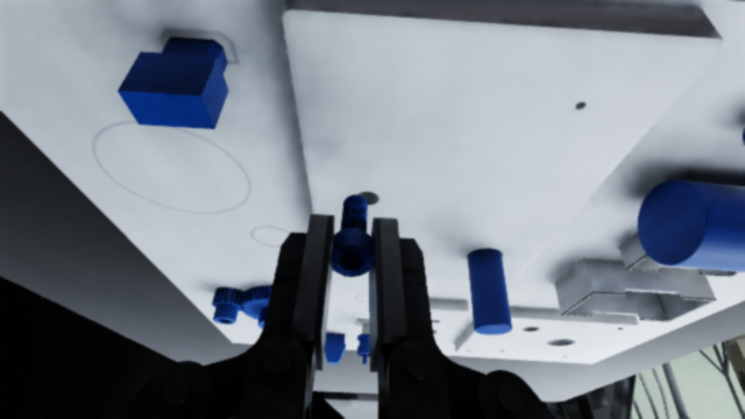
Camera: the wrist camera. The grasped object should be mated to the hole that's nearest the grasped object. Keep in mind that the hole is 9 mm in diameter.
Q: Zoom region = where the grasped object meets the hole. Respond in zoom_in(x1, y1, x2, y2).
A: zoom_in(230, 80, 470, 320)
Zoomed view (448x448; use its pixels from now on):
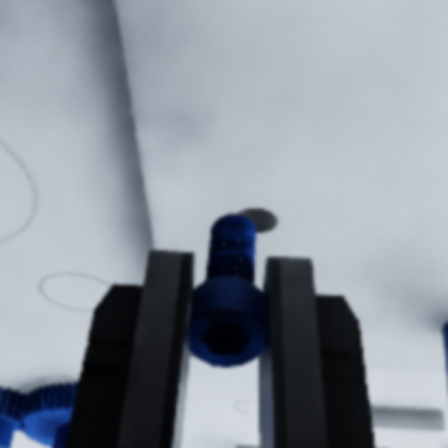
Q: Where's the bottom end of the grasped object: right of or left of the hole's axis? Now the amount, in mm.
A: left, 4 mm
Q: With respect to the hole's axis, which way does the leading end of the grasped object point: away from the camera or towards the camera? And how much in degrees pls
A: away, 20°
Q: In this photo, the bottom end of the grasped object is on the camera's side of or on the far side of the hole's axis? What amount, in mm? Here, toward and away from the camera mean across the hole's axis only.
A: camera's side, 15 mm
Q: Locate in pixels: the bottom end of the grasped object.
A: [233, 230]
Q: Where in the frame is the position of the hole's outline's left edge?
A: [234, 219]
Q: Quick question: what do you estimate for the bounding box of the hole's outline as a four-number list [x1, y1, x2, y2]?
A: [234, 208, 276, 233]
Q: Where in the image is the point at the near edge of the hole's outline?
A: [256, 208]
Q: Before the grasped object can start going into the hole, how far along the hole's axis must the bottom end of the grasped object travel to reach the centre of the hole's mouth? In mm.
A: 13 mm
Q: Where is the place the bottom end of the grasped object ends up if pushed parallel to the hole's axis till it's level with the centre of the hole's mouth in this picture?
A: [238, 175]
